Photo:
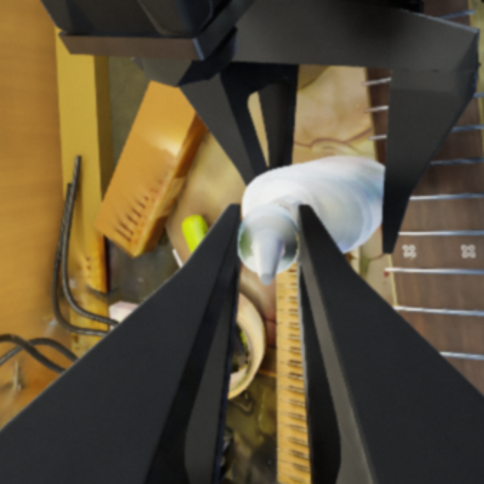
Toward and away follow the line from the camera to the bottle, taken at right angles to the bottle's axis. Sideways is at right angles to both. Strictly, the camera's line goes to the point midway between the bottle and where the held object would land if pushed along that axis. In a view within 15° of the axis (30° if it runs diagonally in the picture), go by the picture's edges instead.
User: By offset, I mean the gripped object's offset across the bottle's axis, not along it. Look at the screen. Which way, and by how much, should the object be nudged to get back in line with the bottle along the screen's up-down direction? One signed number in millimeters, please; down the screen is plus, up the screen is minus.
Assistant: -2.1 mm
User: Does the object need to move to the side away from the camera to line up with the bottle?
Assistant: No
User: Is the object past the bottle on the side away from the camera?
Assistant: Yes
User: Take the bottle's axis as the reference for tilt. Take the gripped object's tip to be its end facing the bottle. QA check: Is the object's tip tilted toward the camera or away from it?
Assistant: The tip is tilted 22° away from the camera.
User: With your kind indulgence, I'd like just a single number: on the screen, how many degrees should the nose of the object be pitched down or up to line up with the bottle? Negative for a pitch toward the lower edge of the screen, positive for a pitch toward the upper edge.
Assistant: -12°
